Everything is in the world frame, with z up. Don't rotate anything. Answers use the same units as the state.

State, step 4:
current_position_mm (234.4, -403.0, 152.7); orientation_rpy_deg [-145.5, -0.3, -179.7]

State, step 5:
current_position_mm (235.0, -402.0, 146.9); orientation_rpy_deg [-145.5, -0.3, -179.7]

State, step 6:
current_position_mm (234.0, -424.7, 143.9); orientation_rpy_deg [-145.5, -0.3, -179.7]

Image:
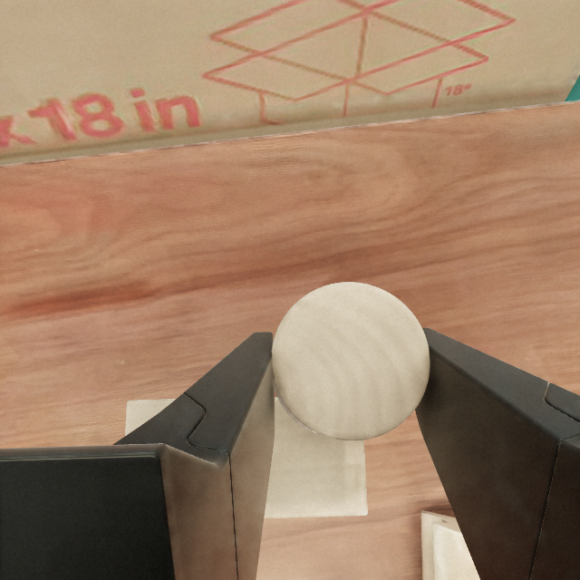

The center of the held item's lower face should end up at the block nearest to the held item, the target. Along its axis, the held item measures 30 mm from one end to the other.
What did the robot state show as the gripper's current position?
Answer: (234.0, -424.7, 143.9)

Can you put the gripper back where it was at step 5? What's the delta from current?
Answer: (1.0, 22.7, 3.0)
